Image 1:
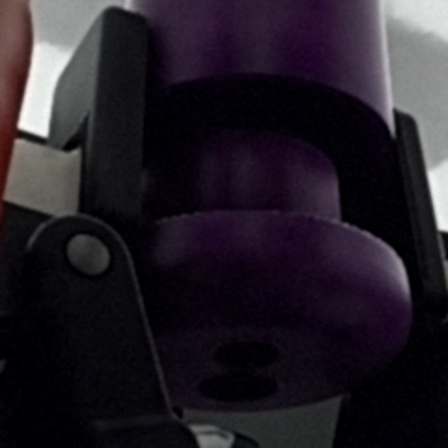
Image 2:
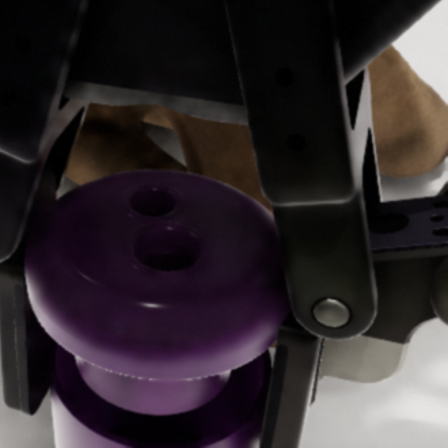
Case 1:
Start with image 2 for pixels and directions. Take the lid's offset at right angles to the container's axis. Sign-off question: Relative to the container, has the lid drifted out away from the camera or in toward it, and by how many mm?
In toward the camera, 3 mm

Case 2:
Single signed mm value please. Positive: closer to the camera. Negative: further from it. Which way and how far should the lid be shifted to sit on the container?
-3

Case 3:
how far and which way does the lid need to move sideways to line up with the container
1 mm right

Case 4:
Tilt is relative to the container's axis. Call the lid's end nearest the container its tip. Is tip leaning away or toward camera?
toward

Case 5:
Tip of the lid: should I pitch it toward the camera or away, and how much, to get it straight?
Away, 4°

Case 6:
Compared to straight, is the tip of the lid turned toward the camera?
Yes
